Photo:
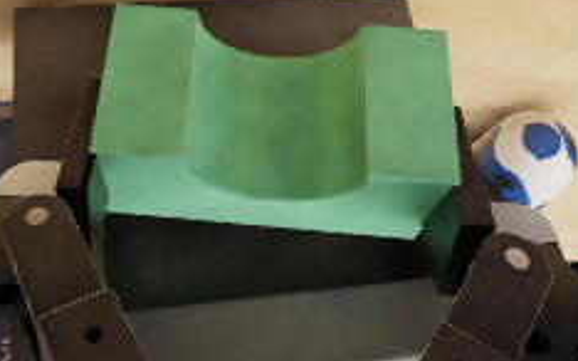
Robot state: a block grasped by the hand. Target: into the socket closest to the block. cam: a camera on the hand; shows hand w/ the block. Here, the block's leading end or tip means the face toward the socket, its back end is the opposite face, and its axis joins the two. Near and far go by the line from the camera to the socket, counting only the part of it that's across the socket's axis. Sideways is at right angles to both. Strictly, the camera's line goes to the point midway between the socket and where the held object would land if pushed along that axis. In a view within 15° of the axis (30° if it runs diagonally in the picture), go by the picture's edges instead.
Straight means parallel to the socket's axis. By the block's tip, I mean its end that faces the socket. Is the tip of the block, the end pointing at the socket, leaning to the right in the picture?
Yes
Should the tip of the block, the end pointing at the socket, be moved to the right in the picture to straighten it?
No
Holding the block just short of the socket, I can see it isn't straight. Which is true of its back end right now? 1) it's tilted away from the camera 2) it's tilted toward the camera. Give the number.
2
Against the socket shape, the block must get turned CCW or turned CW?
CCW
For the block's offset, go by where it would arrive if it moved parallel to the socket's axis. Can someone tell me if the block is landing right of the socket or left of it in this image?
It's landing left of it.
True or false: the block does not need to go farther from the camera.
True
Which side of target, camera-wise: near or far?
Far.
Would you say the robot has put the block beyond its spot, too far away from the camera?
Yes
